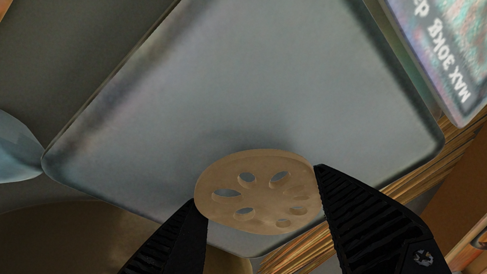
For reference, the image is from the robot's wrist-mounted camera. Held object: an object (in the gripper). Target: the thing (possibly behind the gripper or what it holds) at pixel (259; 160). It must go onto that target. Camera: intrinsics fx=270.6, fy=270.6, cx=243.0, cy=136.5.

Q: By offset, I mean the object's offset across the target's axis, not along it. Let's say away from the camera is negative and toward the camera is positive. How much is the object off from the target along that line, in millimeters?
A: -9.4 mm
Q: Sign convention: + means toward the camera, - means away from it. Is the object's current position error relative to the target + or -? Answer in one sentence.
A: The error is -.
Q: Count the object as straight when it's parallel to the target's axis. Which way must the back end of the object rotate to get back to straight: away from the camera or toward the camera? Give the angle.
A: Toward the camera, 4°
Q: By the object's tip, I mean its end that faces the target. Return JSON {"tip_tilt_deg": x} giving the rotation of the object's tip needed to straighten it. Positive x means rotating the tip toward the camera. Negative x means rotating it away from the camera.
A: {"tip_tilt_deg": -4}
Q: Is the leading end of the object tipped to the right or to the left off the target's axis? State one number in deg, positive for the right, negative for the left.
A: 6
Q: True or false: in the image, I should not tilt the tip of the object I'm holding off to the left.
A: False
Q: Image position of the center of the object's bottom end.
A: [262, 195]
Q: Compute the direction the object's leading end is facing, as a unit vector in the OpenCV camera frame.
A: [-0.03, -0.69, 0.73]
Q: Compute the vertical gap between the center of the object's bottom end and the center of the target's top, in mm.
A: 15.4 mm
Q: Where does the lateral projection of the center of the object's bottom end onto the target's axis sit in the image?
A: [264, 182]
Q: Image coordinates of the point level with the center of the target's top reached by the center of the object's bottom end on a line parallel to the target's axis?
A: [258, 173]
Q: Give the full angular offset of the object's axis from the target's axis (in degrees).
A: 7°
